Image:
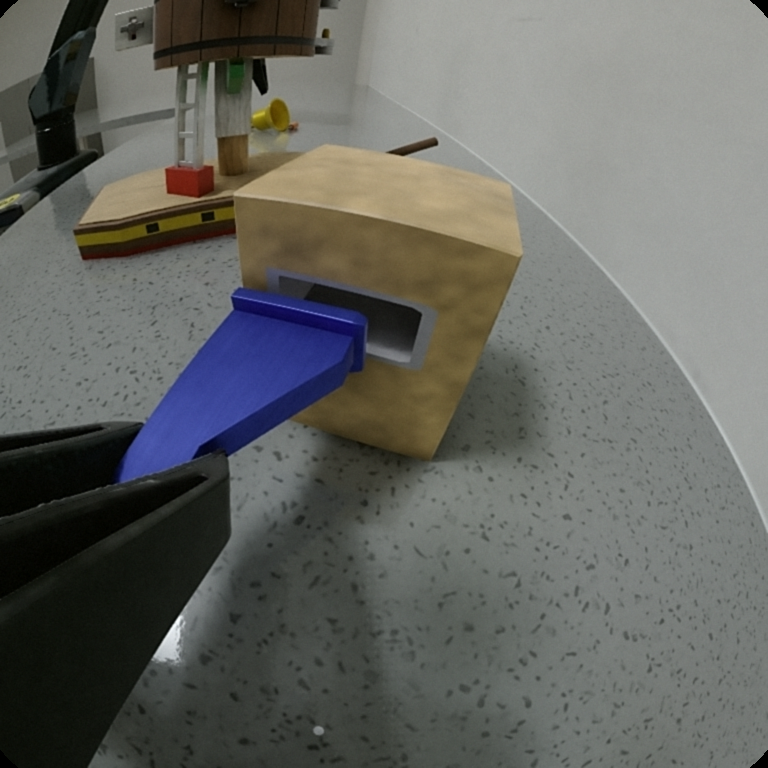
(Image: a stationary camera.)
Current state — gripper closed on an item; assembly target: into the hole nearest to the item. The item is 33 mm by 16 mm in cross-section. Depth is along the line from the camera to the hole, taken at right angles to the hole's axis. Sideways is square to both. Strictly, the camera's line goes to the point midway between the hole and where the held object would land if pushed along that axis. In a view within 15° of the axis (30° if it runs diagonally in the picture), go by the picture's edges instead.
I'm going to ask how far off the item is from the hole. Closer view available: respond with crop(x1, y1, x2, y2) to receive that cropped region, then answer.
crop(140, 180, 500, 540)
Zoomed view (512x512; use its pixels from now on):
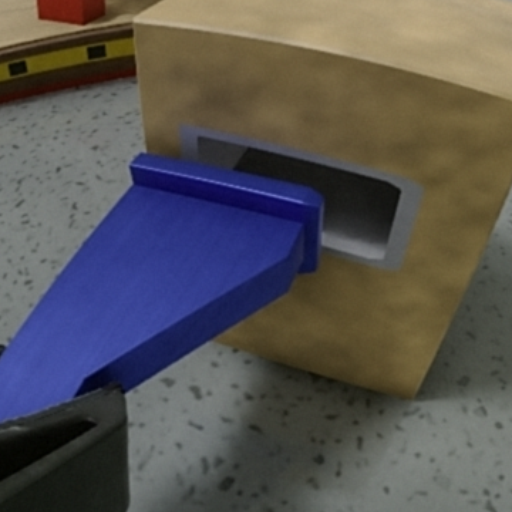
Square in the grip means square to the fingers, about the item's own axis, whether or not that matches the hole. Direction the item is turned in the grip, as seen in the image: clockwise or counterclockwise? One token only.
clockwise
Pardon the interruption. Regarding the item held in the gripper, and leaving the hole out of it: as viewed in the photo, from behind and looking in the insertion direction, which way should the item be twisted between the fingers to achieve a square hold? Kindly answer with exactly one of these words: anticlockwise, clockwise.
anticlockwise
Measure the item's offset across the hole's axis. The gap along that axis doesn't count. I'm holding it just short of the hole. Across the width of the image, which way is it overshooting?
To the left.
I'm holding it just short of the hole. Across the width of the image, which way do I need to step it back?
To the right.
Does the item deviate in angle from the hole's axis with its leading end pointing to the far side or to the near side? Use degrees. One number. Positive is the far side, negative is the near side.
-1
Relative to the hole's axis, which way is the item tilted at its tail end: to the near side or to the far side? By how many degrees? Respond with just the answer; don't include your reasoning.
1° to the far side
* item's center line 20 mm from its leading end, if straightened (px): (175, 291)
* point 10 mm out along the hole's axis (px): (270, 238)
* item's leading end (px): (230, 206)
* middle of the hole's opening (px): (292, 199)
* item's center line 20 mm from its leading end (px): (174, 292)
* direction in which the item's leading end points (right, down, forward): [0.26, -0.72, 0.64]
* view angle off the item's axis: 48°
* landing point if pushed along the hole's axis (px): (235, 197)
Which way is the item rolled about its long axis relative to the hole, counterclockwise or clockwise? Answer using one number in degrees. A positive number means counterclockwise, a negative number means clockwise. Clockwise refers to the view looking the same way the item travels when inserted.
3
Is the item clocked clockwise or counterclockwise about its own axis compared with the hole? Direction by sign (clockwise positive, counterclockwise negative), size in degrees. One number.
-3
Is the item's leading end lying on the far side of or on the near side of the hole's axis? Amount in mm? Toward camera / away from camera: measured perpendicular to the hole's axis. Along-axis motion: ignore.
6.4 mm to the far side
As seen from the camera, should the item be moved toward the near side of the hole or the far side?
near
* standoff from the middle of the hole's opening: 2.3 mm
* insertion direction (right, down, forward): [0.25, -0.71, 0.66]
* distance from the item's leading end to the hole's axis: 10.4 mm
